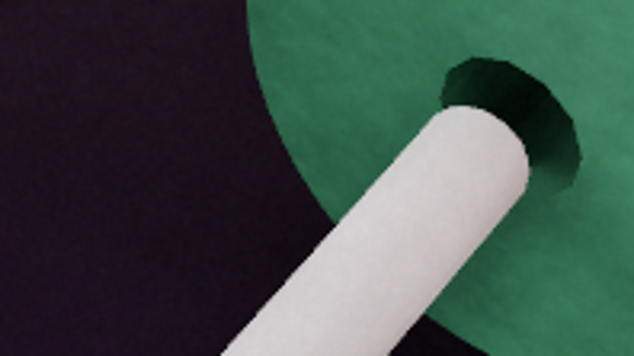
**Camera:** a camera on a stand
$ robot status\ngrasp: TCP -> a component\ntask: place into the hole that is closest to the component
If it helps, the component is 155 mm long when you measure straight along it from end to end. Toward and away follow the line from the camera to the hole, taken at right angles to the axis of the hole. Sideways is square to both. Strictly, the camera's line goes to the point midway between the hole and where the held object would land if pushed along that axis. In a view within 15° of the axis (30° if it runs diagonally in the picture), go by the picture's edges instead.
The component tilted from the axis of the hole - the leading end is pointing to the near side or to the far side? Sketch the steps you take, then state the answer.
Leading end at (487, 144)
10 mm back along its center line: (411, 231)
If it were straight, that would be at (410, 220)
The difference has a component of 7.9 px to the far side
At about 8.48 px/mm, that's 7.9 / 8.48 = 0.9 mm
Its rear end leans asin(0.9 / 10) = 5° that way, so its leading end points to the near side
So: Near side
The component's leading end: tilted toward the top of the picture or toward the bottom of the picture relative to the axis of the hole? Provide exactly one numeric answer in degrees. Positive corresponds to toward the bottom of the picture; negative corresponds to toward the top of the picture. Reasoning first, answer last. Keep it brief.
Leading end at (487, 144)
10 mm back along its center line: (411, 231)
If it were straight, that would be at (410, 220)
The difference has a component of 9.3 px toward the bottom of the picture
At about 14.0 px/mm, that's 9.3 / 14.0 = 0.7 mm
Its rear end leans asin(0.7 / 10) = 4° that way, so its leading end points toward the top of the picture
So: -4
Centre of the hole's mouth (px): (509, 128)
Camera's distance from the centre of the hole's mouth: 19.5 cm
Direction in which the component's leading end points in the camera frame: [0.56, -0.60, 0.57]
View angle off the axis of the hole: 50°
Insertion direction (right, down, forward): [0.57, -0.52, 0.64]
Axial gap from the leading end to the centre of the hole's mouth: 2.3 mm
